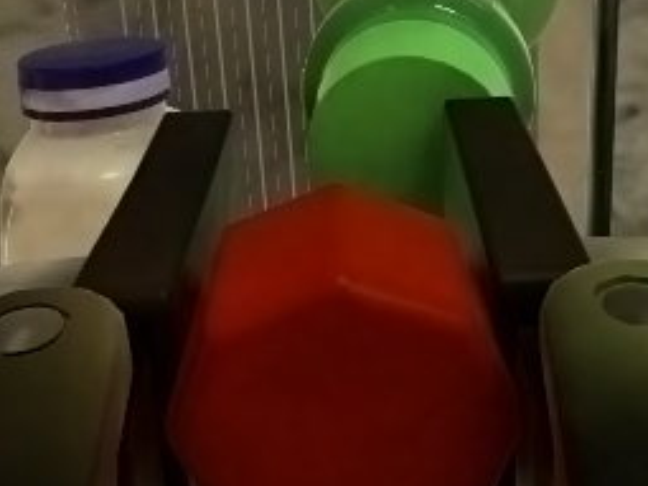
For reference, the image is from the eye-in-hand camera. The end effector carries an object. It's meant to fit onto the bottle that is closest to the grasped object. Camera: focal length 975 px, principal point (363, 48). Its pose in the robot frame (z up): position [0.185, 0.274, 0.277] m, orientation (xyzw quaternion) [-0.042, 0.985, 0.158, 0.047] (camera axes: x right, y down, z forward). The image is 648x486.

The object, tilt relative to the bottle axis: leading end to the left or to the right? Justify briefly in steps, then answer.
Leading end at (343, 325)
10 mm back along its center line: (344, 407)
If it were straight, that would be at (325, 408)
The difference has a component of 18.3 px to the right
At about 14.48 px/mm, that's 18.3 / 14.48 = 1.3 mm
Its back end leans asin(1.3 / 10) = 7° that way, so its leading end points to the left
Answer: Left
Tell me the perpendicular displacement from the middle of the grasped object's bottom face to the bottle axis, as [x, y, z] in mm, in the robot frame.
[-3.2, -2.5, 0.0]
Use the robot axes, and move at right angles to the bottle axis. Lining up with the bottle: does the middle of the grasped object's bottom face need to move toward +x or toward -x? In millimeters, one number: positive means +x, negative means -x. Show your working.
Move to the right ≈ 3.0 mm, along [-1.00, 0.09, 0.00]
Move further from the camera ≈ -2.8 mm, along [0.09, 1.00, 0.00]
x: 3.0 × -1.0 + -2.8 × 0.09 = -3.3 mm
Answer: -3.3
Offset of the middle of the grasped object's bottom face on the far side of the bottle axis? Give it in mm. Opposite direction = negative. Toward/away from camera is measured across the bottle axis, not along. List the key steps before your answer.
Leading end at (343, 325), bottle at (408, 153)
Gap along the axis ≈ 28.2 mm
Pushed straight on, it lands at (377, 172)
Its miss has a component of 24.2 px further from the camera
Scale that way ≈ 8.63 px/mm
Offset = 24.2 / 8.63 = 2.8 mm
Answer: 2.8
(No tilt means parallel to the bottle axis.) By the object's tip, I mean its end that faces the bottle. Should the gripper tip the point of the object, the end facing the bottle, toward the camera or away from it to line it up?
Toward the camera
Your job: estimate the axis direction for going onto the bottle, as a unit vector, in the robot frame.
[0.00, 0.00, -1.00]
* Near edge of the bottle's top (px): (427, 56)
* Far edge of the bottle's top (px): (391, 245)
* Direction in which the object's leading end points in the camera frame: [-0.02, -0.30, 0.95]
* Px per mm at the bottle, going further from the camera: 8.7
